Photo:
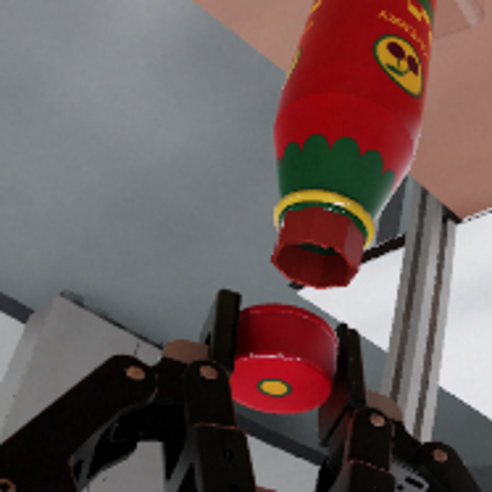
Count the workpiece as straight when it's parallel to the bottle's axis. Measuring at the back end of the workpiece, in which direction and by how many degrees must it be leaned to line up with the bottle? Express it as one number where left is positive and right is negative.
+6°
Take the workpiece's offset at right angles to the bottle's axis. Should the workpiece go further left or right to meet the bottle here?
right
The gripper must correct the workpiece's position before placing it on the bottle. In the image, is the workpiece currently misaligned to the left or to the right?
To the left
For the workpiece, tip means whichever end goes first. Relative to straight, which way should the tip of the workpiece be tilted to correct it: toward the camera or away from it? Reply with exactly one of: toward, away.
toward
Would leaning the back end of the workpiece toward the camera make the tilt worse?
Yes
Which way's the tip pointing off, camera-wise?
Away from the camera.
